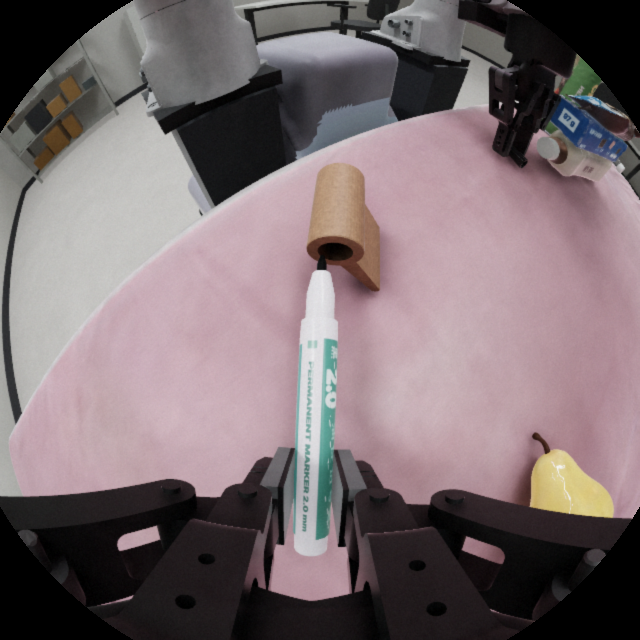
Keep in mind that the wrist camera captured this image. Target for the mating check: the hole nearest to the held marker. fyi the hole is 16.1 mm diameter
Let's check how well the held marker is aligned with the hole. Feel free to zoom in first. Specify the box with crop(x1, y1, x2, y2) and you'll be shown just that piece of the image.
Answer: crop(250, 230, 370, 350)
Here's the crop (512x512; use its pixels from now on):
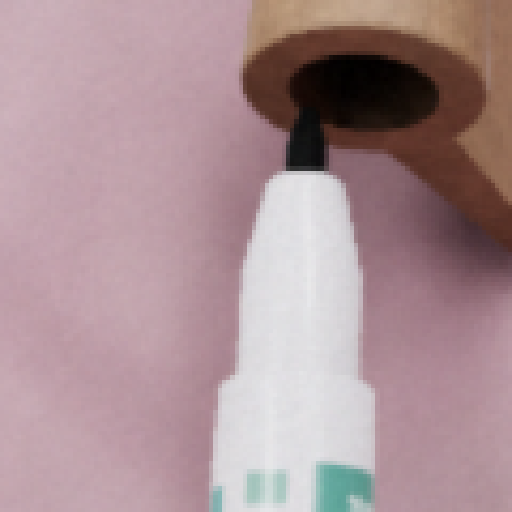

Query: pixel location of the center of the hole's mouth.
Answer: [363, 94]

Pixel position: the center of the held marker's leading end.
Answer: [308, 111]

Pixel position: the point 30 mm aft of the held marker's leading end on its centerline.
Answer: [297, 380]

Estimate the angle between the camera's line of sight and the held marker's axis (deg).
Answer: 60 deg

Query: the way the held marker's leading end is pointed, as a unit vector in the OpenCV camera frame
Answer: [0.04, -0.96, 0.26]

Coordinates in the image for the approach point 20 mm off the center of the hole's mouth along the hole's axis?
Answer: [349, 268]

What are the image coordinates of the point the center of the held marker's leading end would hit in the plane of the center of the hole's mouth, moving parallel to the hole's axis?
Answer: [309, 101]

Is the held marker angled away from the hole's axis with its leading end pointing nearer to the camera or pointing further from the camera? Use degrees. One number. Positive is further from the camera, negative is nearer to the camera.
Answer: 0

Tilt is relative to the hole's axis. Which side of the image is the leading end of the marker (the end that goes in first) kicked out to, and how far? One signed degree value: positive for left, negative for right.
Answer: 3°

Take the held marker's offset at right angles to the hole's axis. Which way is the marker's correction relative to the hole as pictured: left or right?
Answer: Right

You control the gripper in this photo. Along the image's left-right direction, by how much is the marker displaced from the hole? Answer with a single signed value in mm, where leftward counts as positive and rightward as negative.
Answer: +6 mm

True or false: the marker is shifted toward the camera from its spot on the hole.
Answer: False

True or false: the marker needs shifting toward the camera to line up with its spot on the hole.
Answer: True
